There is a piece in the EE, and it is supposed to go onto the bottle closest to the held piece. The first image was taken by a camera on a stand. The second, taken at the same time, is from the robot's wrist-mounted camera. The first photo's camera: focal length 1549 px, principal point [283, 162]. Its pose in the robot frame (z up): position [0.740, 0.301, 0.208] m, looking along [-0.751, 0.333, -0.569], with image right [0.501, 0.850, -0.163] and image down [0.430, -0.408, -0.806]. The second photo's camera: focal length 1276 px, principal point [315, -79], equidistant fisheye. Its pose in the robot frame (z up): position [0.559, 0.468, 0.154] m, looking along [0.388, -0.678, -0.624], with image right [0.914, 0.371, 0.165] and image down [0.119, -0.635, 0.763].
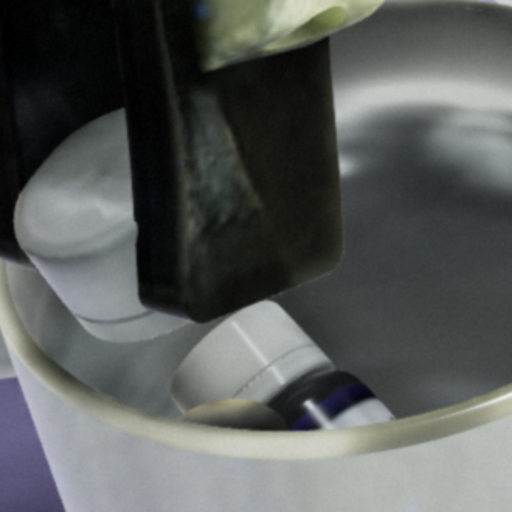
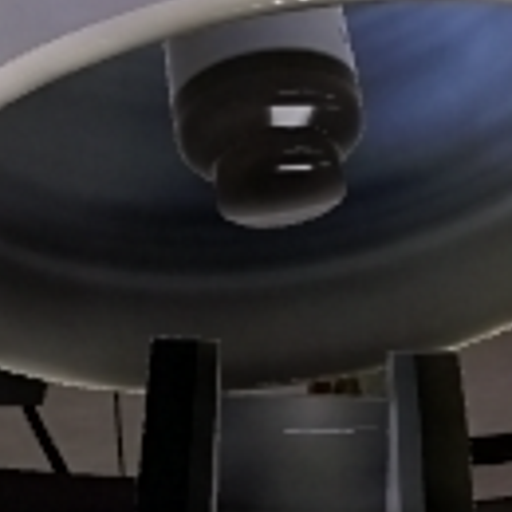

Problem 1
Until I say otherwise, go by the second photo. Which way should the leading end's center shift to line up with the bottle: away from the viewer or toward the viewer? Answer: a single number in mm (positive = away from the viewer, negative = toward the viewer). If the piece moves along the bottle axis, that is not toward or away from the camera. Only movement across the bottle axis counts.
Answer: 0
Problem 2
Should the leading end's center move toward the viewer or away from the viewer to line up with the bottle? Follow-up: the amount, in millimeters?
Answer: 0 mm
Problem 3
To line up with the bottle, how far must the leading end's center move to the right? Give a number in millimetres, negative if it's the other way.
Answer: 1
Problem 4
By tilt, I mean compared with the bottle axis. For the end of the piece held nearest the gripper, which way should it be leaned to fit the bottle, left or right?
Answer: right
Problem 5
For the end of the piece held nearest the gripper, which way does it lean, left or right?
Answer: left
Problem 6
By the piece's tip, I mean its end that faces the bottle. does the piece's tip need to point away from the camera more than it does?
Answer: yes
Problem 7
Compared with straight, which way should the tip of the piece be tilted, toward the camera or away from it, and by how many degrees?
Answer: Away from the camera, 14°
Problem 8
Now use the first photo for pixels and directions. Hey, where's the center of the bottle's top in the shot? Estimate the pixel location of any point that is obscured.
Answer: [221, 449]
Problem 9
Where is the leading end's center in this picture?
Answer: [165, 263]
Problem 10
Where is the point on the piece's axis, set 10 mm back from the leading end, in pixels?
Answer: [117, 198]
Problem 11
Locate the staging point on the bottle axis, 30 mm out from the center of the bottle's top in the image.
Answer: [166, 242]
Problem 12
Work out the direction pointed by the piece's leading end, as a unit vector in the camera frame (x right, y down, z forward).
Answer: [0.44, 0.68, 0.58]
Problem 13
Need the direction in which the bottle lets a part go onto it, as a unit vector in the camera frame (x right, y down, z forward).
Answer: [0.16, 0.81, 0.57]
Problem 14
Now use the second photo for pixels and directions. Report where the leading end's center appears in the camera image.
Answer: [304, 400]
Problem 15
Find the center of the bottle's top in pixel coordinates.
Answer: [282, 197]
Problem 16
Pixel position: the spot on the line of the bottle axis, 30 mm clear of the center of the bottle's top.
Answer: [323, 429]
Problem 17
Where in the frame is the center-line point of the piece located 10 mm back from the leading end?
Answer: [303, 487]
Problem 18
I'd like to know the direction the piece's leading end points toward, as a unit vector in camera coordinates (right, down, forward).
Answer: [0.02, -0.90, 0.43]
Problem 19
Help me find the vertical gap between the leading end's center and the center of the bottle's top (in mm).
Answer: 26
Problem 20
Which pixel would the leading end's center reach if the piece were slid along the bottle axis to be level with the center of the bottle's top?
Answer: [269, 197]
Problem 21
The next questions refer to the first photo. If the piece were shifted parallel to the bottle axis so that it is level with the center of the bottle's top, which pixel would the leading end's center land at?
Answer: [213, 442]
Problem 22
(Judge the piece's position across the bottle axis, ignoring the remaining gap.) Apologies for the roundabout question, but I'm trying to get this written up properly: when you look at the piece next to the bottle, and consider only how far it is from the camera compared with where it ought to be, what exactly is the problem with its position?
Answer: It's too far from the camera
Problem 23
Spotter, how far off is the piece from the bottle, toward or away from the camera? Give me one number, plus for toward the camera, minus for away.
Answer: -1 mm
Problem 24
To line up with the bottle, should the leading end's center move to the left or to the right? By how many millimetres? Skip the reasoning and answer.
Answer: 1 mm right
